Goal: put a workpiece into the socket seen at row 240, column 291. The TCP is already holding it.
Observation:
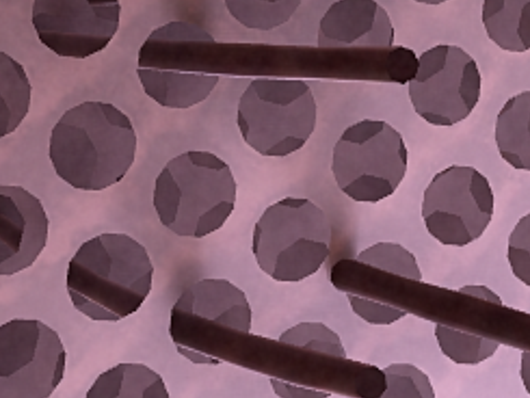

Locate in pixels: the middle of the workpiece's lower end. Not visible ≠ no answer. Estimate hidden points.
[346, 275]
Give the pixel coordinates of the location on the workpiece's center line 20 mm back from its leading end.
[419, 297]
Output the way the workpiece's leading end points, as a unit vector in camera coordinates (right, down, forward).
[-0.39, 0.01, 0.92]
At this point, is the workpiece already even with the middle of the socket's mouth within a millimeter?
yes
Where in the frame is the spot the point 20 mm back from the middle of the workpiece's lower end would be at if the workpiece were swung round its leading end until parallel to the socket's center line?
[444, 304]
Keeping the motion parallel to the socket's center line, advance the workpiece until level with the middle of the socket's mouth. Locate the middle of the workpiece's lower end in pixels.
[344, 274]
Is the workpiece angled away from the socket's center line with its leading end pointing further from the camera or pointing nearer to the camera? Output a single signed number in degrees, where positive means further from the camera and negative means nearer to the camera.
7.1
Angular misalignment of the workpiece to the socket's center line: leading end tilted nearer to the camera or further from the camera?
further
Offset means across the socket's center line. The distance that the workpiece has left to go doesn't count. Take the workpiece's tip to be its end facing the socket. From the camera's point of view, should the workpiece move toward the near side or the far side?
Toward the near side.
